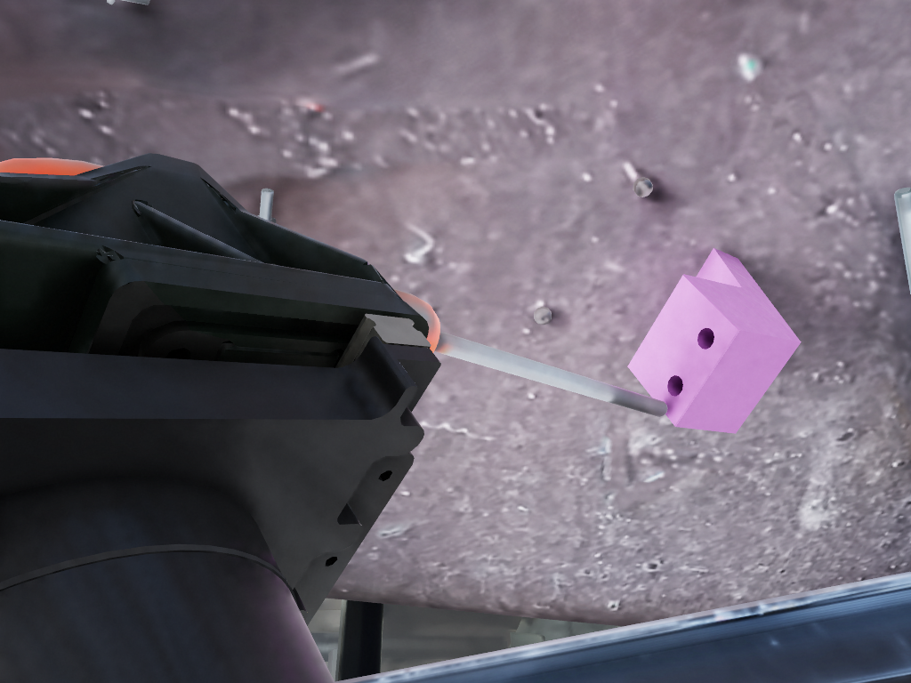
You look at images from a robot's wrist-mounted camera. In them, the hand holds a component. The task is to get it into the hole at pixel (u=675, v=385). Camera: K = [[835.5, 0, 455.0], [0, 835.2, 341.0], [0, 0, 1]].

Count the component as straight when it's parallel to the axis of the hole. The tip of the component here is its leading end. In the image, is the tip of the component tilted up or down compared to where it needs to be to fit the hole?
down

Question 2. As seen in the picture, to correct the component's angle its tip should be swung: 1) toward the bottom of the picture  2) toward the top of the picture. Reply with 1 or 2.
2

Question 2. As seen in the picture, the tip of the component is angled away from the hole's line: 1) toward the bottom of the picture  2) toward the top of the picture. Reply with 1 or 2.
1

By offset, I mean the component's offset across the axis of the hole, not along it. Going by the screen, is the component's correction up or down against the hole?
The correction is up on the screen.

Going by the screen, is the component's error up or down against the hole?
The error is down on the screen.

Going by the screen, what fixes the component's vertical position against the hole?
Bring it higher

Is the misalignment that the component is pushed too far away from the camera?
Yes

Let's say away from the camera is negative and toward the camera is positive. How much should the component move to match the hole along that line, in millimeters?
+3.5 mm
